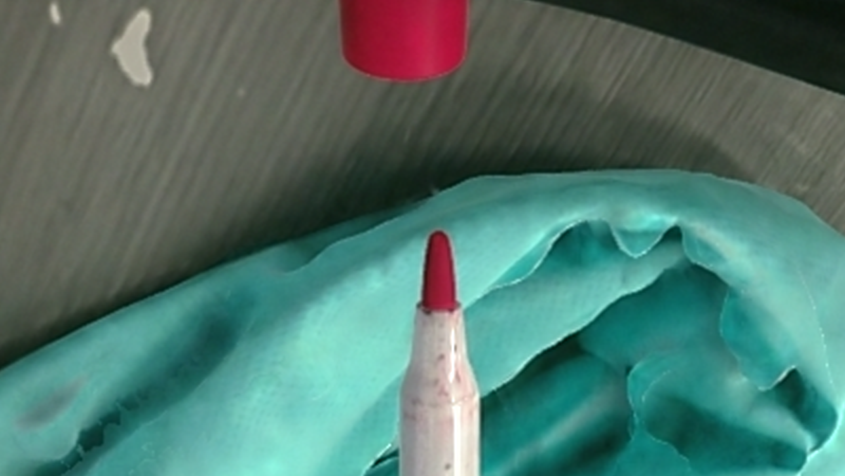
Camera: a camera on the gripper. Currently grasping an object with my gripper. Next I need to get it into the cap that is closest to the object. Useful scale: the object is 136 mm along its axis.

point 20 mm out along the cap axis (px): (404, 257)
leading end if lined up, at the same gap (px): (404, 206)
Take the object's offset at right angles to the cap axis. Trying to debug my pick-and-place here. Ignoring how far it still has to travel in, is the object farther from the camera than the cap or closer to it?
Closer
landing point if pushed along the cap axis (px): (441, 76)
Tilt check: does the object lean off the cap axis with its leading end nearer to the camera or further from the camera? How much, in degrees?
further, 15°
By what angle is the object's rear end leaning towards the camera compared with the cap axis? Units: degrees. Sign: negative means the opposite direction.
15
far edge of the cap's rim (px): (404, 31)
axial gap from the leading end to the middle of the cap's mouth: 14.5 mm
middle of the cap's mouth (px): (403, 54)
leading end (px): (438, 230)
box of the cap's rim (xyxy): [351, 31, 455, 77]
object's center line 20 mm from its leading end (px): (439, 427)
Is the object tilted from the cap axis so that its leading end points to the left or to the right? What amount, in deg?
left, 1°
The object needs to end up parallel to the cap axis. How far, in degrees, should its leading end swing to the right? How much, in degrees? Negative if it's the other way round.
1
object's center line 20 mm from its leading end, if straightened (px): (435, 400)
